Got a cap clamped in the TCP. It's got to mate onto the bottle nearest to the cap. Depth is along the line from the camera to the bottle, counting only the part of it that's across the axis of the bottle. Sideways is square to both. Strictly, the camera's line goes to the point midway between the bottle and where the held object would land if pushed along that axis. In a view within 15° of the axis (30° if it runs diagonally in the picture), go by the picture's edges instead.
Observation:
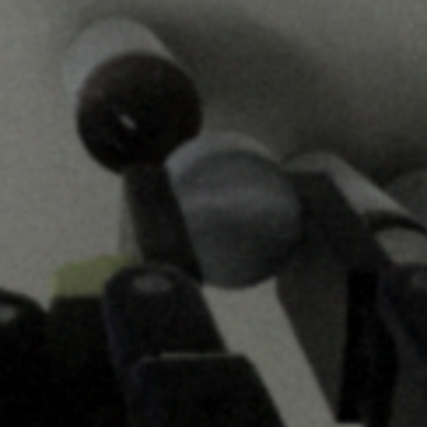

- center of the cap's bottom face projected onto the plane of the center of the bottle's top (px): (194, 158)
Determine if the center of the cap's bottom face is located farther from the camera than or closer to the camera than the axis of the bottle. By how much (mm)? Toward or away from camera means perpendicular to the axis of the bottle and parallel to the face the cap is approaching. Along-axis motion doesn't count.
9 mm farther
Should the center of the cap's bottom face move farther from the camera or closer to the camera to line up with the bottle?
closer
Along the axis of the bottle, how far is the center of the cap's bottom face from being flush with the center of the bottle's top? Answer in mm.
Can't tell exactly when looking along the axis: probably 8 to 29 mm. A side view would help.
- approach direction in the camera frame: [-0.06, -0.17, 0.98]
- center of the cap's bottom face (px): (219, 198)
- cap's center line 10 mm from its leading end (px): (232, 216)
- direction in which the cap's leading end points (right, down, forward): [-0.06, -0.16, 0.99]
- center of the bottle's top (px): (146, 128)
